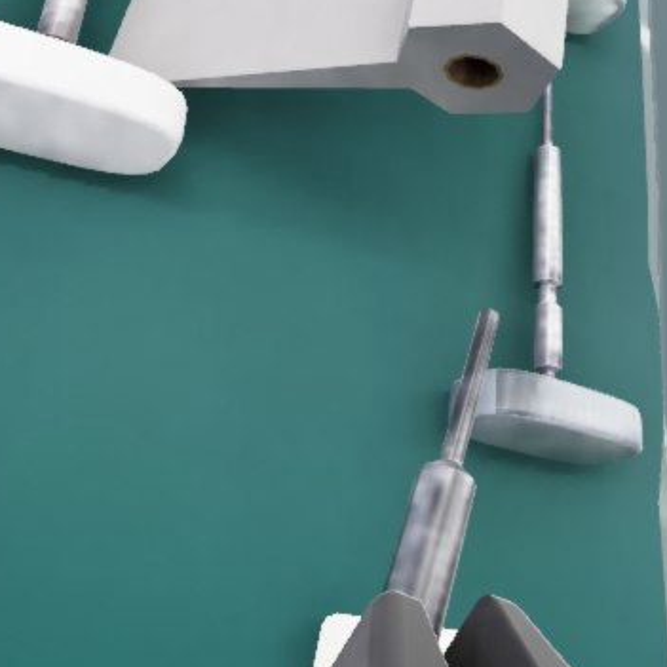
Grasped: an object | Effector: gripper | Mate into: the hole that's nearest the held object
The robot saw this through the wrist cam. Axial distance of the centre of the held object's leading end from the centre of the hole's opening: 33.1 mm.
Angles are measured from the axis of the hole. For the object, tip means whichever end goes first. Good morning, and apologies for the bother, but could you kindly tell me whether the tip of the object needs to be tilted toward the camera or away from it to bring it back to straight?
Toward

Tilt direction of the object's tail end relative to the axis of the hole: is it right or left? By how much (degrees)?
7 deg left

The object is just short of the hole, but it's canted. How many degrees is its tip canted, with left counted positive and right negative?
-7°

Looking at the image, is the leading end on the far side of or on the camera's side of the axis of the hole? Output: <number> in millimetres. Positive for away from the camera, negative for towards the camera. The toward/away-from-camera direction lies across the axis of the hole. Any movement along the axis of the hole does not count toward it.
-2.1

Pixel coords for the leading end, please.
[490, 311]

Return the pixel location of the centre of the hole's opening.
[473, 72]

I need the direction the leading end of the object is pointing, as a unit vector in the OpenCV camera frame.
[0.24, -0.72, 0.65]

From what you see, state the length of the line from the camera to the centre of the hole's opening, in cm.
10.7 cm

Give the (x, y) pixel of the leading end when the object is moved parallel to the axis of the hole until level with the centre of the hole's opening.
[518, 69]
